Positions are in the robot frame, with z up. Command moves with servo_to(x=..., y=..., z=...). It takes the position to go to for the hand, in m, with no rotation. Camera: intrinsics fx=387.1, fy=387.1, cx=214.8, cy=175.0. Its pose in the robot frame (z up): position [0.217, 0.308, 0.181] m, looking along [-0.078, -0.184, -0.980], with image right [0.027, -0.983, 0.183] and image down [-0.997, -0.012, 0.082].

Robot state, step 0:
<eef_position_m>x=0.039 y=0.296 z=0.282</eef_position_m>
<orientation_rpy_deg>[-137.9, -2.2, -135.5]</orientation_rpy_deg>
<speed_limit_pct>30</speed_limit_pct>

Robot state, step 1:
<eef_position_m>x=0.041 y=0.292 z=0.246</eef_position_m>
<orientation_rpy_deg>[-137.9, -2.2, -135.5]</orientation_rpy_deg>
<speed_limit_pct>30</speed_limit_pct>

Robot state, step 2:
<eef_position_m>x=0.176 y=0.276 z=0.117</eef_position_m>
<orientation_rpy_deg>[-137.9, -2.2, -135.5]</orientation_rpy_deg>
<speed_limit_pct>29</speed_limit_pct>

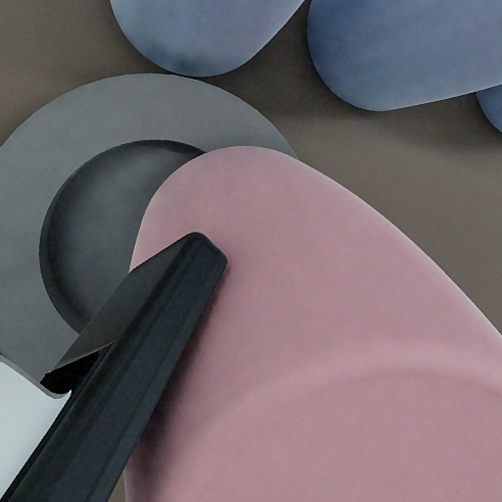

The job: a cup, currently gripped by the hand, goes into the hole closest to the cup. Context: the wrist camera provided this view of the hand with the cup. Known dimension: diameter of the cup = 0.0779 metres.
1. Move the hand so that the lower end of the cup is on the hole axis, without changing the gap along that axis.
servo_to(x=0.174, y=0.308, z=0.117)

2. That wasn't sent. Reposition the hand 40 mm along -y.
servo_to(x=0.176, y=0.236, z=0.117)
